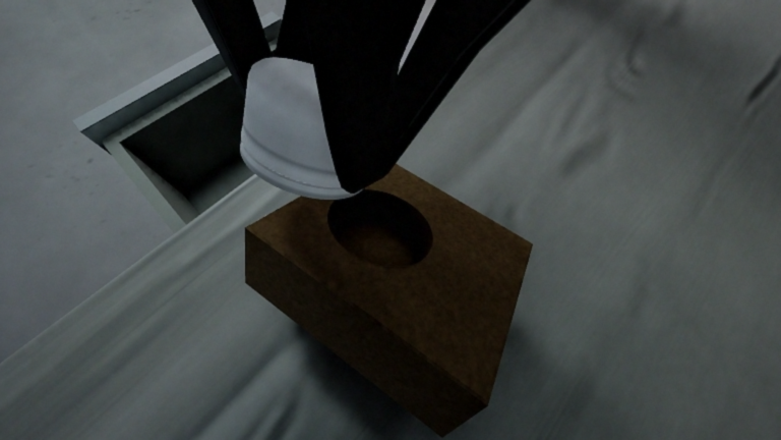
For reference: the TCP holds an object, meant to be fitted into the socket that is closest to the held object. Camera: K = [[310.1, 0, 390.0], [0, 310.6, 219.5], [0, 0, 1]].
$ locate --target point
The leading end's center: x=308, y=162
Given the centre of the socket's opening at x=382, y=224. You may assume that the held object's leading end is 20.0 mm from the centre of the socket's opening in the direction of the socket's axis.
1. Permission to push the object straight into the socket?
Not yet. Swing the object's tail end 5 degrees left and 6 degrees toward the camera, pivoting on its leading end. Shift the object 25.4 mm right and 6.8 mm away from the camera. Then guide it straight in.
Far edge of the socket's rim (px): x=386, y=192
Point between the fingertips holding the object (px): x=317, y=140
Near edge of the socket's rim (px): x=377, y=265
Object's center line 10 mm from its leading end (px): x=317, y=127
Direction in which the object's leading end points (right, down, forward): [-0.37, 0.75, 0.54]
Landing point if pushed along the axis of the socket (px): x=299, y=217
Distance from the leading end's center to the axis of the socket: 26.3 mm
